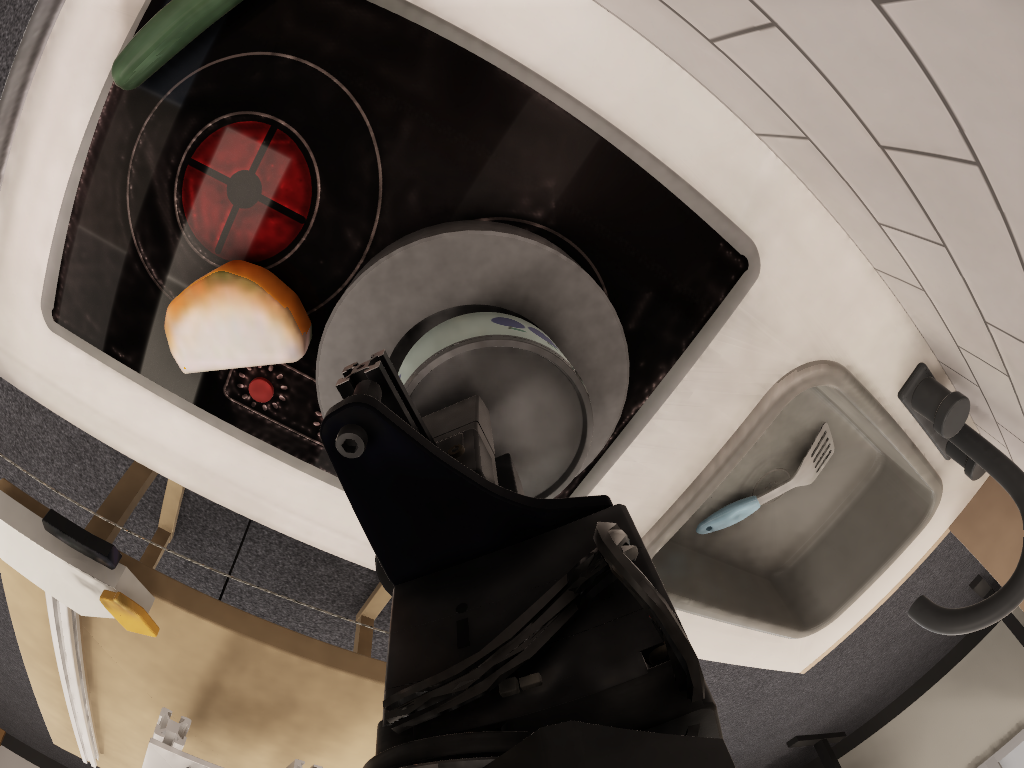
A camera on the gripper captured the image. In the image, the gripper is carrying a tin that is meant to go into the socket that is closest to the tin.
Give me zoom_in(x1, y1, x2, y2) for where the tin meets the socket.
zoom_in(290, 200, 620, 530)
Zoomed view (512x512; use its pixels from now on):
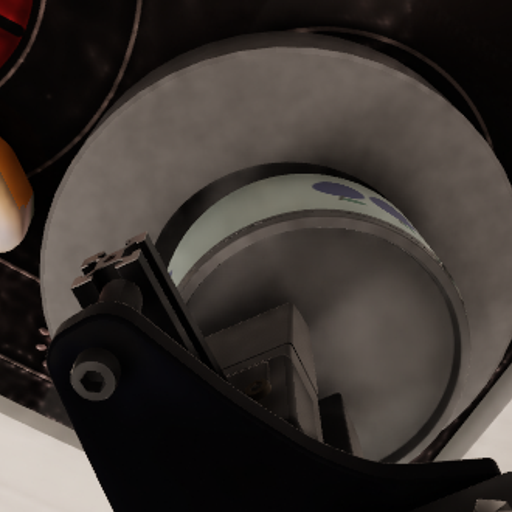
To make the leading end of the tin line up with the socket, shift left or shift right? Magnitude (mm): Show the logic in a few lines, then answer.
Leading end at [300, 308], socket at [286, 298]
Gap along the axis ≈ 4.9 mm
Pushed straight in, it lands at [299, 298]
Its miss has a component of 12.6 px right
Scale that way ≈ 4.24 px/mm
Offset = 12.6 / 4.24 = 3.0 mm
=> Left, 3.0 mm
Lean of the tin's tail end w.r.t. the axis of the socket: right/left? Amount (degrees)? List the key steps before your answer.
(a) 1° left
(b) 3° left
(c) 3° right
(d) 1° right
Leading end at [300, 308]
30 mm back along its center line: [318, 369]
If it were straight, that would be at [311, 380]
The difference has a component of 8.3 px right
At about 5.06 px/mm, that's 8.3 / 5.06 = 1.6 mm
Its tail end leans asin(1.6 / 30) = 3° that way, so its leading end points left
=> c
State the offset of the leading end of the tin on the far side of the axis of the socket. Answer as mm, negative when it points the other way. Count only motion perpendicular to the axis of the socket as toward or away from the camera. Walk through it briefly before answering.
Leading end at [300, 308], socket at [286, 298]
Gap along the axis ≈ 4.9 mm
Pushed straight in, it lands at [299, 298]
Its miss has a component of 2.2 px away from the camera
Scale that way ≈ 3.76 px/mm
Offset = 2.2 / 3.76 = 0.6 mm
=> +0.6
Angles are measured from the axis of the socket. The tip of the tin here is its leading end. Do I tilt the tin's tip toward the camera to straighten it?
Yes.
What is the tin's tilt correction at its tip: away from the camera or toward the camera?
The tip needs 4° toward the camera.
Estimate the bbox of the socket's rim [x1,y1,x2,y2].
[144, 162, 425, 414]
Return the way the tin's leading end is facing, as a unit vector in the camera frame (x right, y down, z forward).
[-0.16, -0.37, 0.91]
